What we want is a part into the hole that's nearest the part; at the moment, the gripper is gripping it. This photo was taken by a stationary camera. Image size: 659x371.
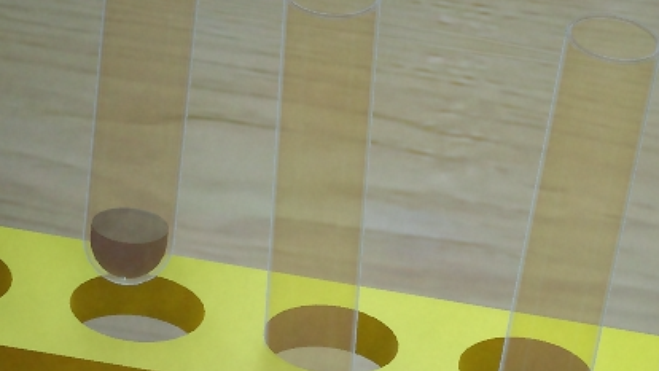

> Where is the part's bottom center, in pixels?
x=125, y=279
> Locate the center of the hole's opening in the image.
x=137, y=307
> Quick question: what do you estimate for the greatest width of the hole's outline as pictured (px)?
135 px
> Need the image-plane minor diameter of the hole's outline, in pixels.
68 px
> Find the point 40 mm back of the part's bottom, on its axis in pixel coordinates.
x=145, y=58
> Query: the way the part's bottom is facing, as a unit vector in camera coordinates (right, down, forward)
[-0.11, 0.89, 0.45]
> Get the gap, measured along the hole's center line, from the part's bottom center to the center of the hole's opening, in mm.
4 mm
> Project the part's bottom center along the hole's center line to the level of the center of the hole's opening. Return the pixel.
x=123, y=299
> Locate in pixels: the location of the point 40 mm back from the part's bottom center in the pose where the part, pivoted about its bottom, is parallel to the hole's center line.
x=146, y=62
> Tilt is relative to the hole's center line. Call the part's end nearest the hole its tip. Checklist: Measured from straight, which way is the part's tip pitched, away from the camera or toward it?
The tip is pitched 2.1° toward the camera.
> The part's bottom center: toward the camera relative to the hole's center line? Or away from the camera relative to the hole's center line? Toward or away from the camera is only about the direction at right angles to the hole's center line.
away
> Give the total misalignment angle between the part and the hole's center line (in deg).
2.1°
